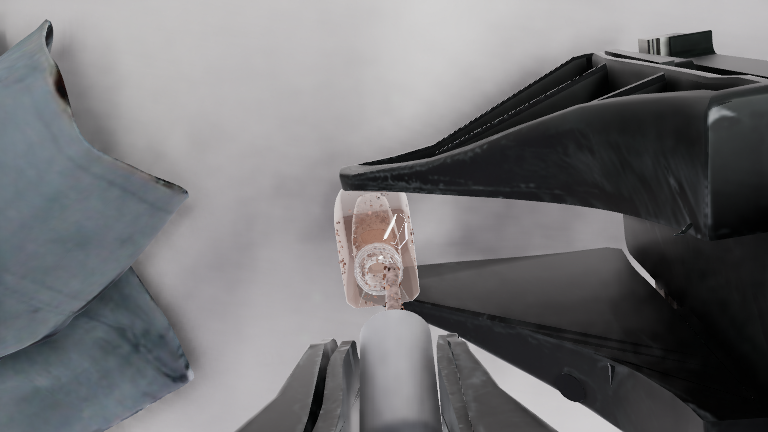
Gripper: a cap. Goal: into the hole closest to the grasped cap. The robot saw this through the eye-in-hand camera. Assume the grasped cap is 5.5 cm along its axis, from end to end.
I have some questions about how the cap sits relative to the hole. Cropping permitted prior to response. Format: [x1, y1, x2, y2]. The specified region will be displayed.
[320, 190, 480, 350]
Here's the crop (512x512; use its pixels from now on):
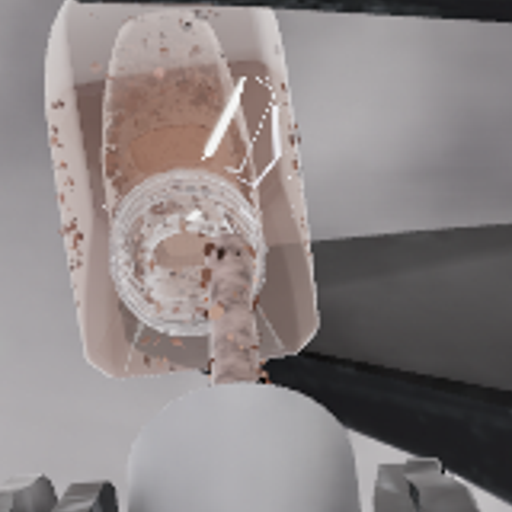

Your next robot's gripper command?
Tilt the cap's tail end 17 degrees nearer to the camera, pivoting on its leading end. Shift the cap 3.0 mm to the left and 2.6 mm further from the camera. Then push it straight in.

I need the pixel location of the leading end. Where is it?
[227, 249]

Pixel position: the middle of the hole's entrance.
[188, 272]

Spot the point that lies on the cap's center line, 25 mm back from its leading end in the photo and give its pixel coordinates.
[240, 474]

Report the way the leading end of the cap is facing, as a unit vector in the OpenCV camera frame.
[-0.03, -0.52, 0.85]

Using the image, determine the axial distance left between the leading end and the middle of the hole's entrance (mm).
2.9 mm

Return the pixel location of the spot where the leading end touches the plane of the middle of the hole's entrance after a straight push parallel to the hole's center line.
[226, 237]

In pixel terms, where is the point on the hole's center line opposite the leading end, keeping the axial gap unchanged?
[189, 285]

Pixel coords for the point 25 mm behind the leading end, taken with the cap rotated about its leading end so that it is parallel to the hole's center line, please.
[238, 376]
